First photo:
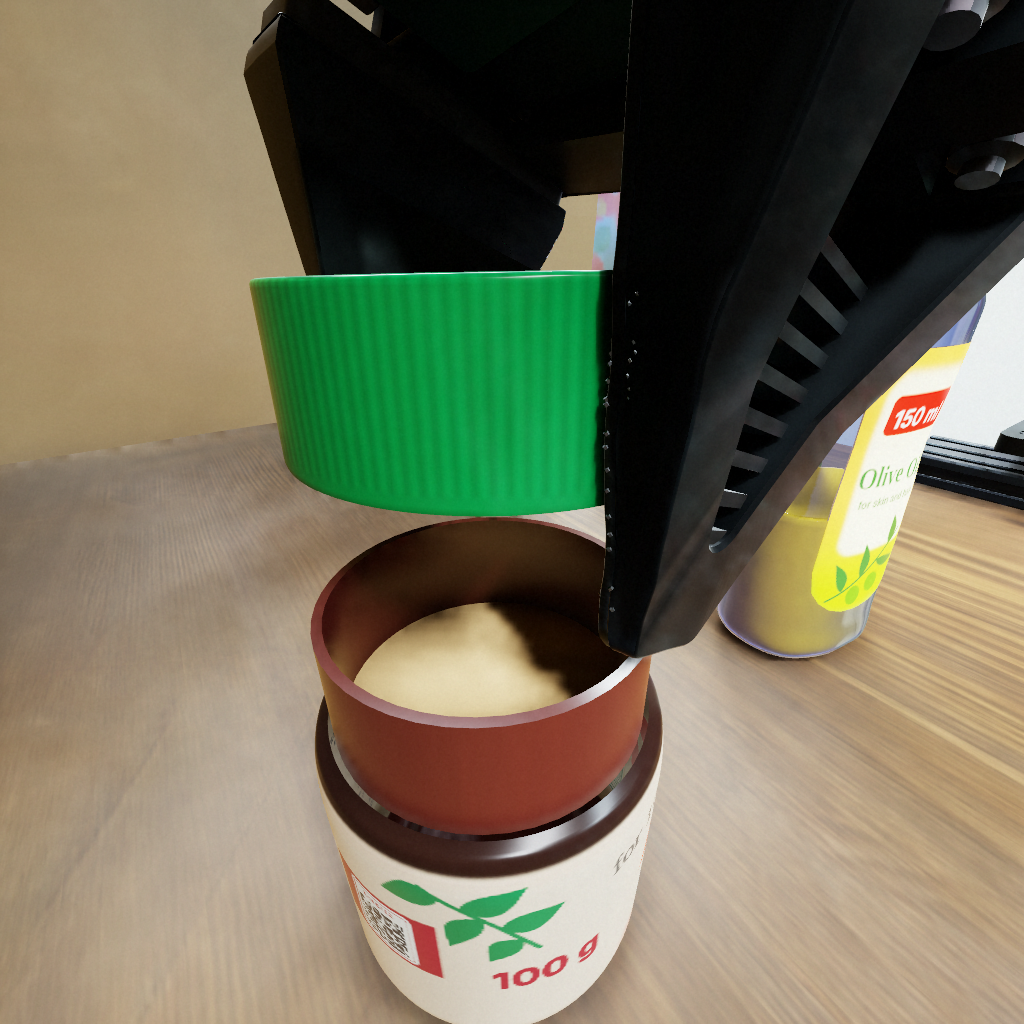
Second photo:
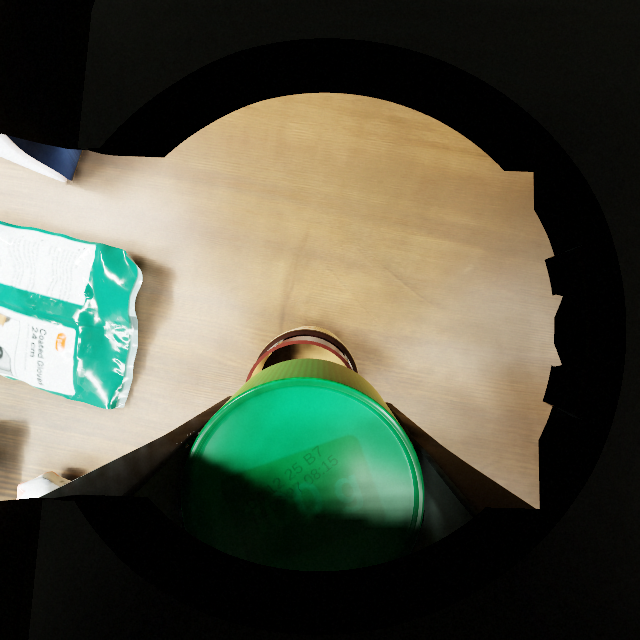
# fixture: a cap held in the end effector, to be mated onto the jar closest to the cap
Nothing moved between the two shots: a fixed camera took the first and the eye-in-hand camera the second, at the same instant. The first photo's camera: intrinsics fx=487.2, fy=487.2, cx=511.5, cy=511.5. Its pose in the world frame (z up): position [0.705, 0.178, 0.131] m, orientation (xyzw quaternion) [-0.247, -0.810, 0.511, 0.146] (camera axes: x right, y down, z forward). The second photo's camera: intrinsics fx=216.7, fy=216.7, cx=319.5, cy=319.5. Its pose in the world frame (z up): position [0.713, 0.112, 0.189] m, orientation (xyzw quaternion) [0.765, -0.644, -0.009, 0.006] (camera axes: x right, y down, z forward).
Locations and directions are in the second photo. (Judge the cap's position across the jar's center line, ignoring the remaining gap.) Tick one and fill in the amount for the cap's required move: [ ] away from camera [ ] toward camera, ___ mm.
Toward camera, 7.2 mm
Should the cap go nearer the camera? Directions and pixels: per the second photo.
Yes
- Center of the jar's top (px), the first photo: x=485, y=590
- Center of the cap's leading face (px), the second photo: x=307, y=446
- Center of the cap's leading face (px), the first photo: x=498, y=431
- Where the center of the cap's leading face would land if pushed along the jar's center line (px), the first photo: x=502, y=563
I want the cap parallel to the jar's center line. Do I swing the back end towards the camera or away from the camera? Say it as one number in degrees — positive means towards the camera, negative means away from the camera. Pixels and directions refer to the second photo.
0
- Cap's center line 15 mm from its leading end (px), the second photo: x=304, y=475
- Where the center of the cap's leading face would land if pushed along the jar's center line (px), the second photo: x=310, y=414
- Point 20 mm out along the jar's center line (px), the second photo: x=297, y=417
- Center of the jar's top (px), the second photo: x=301, y=398
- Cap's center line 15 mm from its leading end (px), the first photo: x=495, y=339
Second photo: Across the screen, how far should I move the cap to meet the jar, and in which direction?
5.9 mm to the left
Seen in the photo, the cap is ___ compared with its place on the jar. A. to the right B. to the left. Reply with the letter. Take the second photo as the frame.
A
